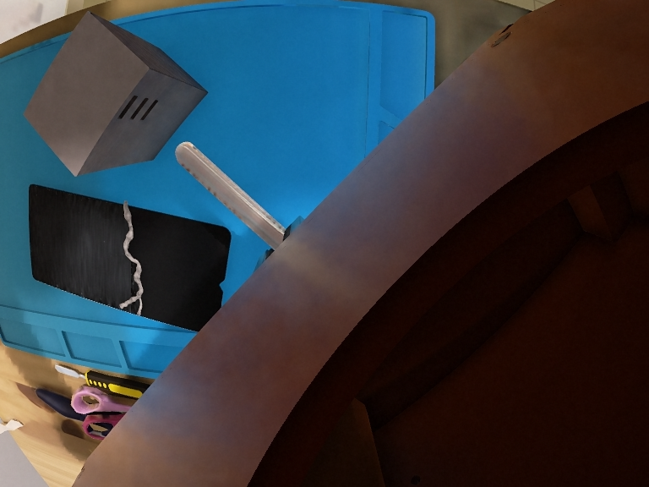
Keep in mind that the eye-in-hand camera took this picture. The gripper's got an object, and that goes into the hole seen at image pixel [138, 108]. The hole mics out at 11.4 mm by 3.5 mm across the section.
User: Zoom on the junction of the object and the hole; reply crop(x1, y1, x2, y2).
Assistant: crop(110, 60, 250, 200)
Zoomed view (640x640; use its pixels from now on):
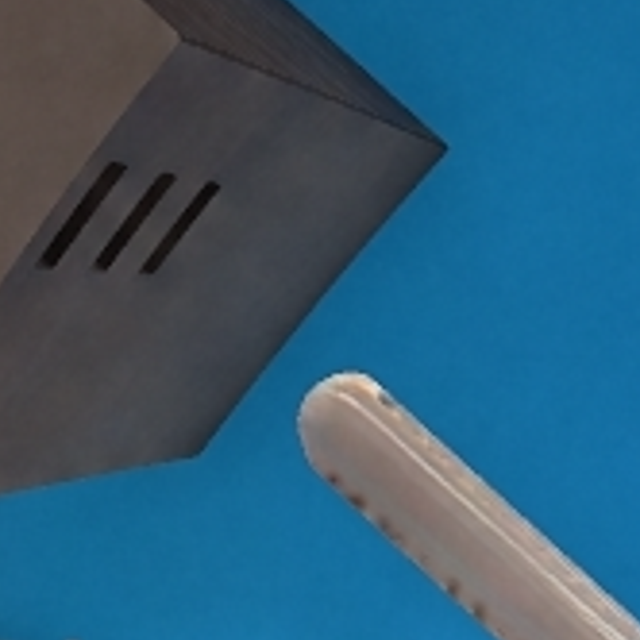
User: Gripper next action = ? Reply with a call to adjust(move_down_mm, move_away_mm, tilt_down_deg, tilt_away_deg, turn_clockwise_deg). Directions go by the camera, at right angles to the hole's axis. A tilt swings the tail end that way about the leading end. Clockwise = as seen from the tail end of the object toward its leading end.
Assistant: adjust(0.4, -7.6, 1, 0, 1)
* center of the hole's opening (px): [132, 222]
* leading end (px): [312, 390]
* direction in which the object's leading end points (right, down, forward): [-0.71, -0.66, -0.24]
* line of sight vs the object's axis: 74°
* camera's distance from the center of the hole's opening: 14.9 cm
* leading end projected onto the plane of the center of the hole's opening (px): [158, 241]
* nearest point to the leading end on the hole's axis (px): [293, 378]
